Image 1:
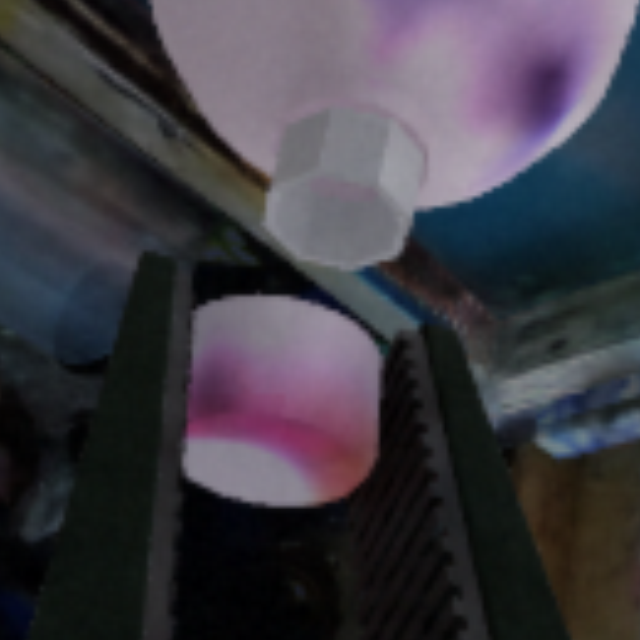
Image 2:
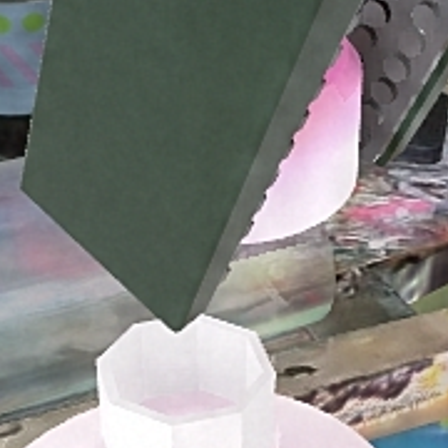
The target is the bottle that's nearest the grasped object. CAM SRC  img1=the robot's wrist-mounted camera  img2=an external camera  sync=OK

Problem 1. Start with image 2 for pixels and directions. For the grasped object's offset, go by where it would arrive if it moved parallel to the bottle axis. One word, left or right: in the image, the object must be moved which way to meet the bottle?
left

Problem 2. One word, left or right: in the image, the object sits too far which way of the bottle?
right

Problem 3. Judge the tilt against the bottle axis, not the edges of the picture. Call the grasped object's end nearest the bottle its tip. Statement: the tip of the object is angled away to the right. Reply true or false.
true

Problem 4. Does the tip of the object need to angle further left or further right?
Further left

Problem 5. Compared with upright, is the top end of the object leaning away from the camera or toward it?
toward
